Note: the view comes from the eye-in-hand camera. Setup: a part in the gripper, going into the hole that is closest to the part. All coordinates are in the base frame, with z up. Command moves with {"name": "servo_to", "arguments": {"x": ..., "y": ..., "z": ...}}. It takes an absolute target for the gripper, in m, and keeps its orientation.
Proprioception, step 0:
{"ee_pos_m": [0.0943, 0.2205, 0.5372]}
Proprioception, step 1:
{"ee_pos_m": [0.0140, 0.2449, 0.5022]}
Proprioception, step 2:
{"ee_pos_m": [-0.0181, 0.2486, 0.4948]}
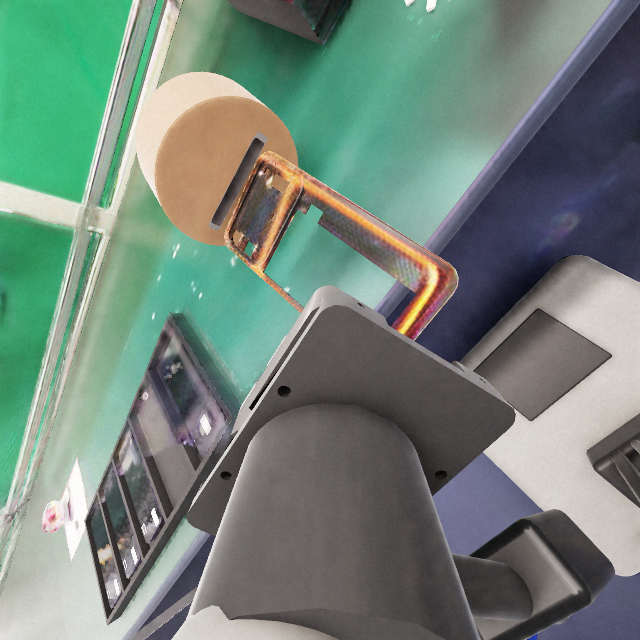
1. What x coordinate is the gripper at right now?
-0.0181
